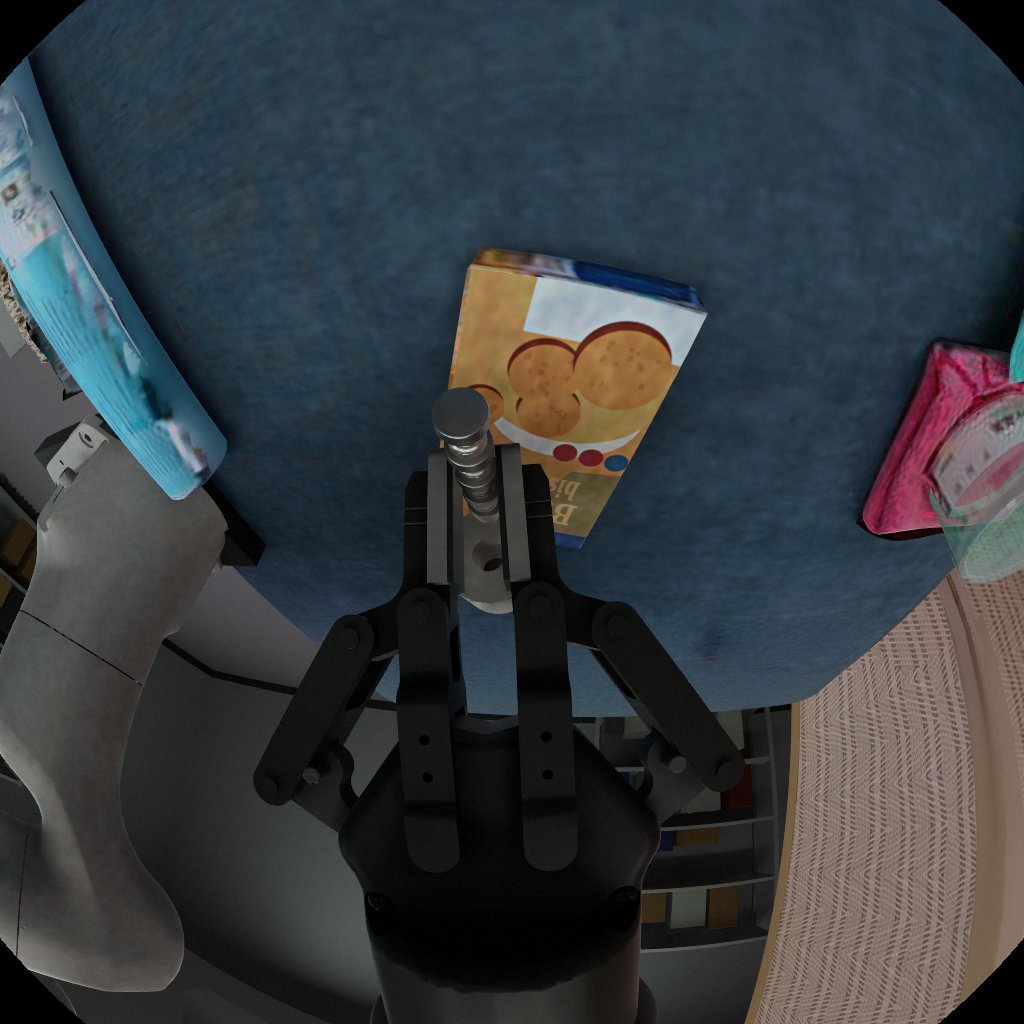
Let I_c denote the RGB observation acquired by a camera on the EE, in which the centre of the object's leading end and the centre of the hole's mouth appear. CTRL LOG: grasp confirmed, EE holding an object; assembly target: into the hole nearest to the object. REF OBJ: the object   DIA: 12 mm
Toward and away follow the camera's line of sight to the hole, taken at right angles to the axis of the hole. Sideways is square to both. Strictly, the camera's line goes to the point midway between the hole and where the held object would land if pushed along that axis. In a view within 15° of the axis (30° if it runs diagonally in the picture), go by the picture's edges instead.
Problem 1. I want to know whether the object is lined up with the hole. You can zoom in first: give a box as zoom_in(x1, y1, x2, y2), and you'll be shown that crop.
zoom_in(390, 440, 550, 600)
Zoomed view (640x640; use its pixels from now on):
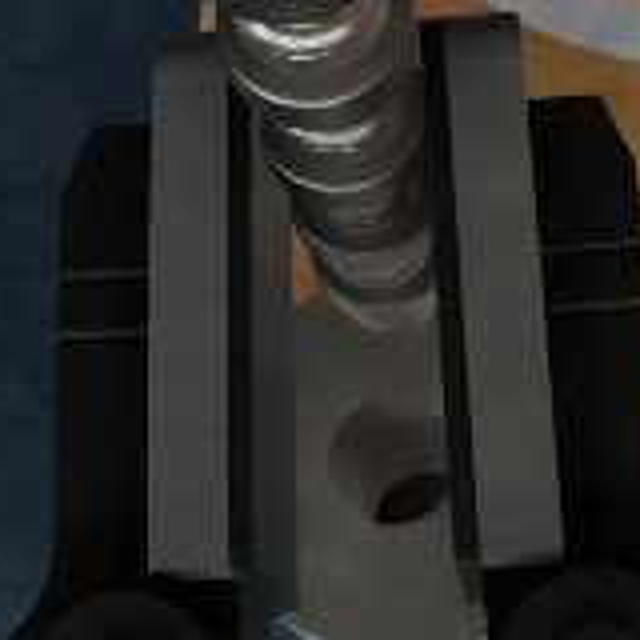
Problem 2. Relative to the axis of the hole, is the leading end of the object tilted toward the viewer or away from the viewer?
away
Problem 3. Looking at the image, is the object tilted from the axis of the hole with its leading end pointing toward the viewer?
no
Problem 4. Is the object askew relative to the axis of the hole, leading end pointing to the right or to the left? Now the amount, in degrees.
left, 1°
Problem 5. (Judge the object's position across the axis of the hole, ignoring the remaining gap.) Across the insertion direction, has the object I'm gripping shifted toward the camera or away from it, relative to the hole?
It has shifted away from the camera.
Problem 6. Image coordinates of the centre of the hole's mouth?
[392, 460]
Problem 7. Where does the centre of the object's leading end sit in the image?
[393, 290]
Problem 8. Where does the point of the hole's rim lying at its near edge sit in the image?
[418, 519]
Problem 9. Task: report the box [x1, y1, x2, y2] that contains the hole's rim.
[327, 396, 457, 524]
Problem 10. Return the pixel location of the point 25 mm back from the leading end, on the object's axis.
[370, 211]
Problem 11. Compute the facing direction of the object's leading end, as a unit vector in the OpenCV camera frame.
[0.02, 0.25, 0.97]
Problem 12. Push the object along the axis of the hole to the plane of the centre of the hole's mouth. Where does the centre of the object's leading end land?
[417, 355]
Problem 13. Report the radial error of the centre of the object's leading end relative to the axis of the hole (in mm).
11 mm
